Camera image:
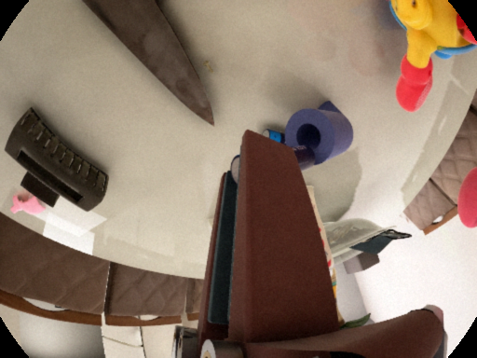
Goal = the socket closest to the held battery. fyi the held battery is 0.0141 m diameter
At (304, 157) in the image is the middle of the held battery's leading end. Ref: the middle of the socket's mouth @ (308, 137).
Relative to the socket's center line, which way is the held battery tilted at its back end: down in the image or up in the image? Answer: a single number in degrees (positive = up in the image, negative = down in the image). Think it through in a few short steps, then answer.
Leading end at (304, 157)
50 mm back along its center line: (238, 172)
If it were straight, that would be at (242, 179)
The difference has a component of 7.1 px up in the image
At about 2.64 px/mm, that's 7.1 / 2.64 = 2.7 mm
Its back end leans asin(2.7 / 50) = 3° that way, so its leading end points down in the image
Answer: 3

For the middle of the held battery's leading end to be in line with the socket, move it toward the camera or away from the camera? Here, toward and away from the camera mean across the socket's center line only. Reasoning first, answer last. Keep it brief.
Leading end at (304, 157), socket at (308, 137)
Gap along the axis ≈ 7.3 mm
Pushed straight in, it lands at (310, 155)
Its miss has a component of 2.6 px away from the camera
Scale that way ≈ 1.45 px/mm
Offset = 2.6 / 1.45 = 1.8 mm
Answer: Toward
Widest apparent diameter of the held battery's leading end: 25 px
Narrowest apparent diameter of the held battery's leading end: 21 px
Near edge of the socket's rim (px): (320, 133)
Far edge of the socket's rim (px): (296, 140)
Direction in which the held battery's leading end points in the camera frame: [0.76, -0.20, 0.62]
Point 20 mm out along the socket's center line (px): (291, 140)
